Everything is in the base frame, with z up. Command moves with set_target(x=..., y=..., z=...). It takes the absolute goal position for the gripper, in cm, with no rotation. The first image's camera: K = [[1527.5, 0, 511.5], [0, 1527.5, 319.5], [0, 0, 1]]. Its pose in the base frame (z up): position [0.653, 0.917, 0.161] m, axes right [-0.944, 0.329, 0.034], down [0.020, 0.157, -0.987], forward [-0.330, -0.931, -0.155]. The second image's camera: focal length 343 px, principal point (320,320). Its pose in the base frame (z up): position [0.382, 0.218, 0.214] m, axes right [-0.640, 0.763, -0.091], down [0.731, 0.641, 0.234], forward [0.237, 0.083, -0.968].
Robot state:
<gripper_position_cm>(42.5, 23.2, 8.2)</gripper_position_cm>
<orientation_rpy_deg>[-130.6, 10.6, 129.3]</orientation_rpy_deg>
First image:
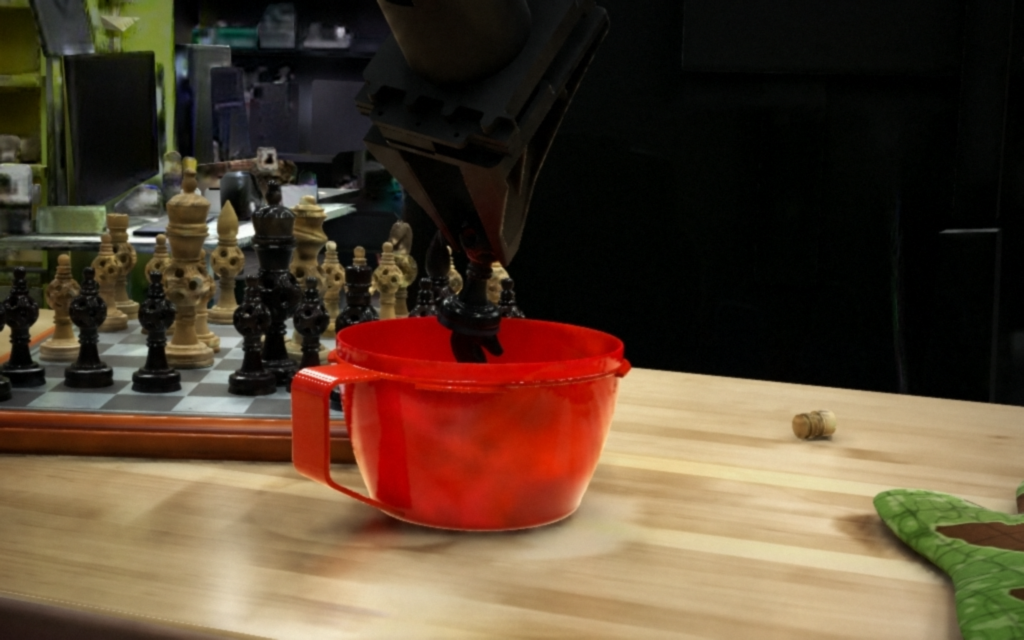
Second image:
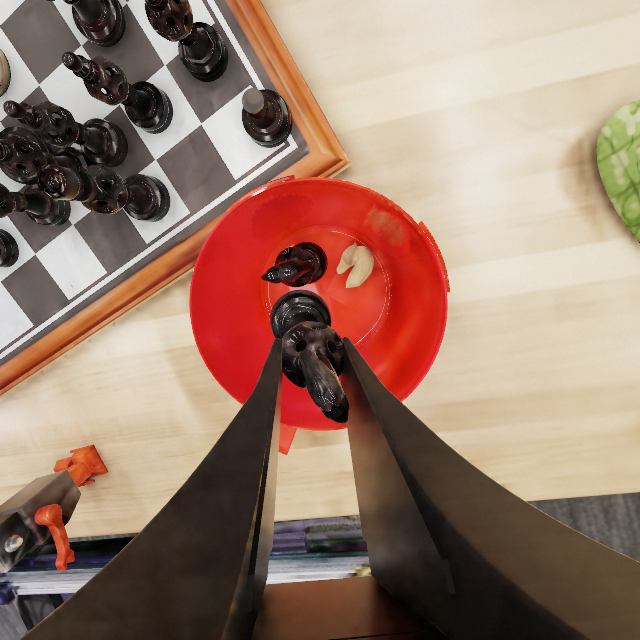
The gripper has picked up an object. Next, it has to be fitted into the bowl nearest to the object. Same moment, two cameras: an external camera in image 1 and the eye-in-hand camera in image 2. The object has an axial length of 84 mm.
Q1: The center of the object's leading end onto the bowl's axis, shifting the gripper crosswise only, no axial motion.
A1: set_target(x=42.0, y=23.6, z=8.2)
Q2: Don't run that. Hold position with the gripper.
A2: set_target(x=42.5, y=23.2, z=8.2)
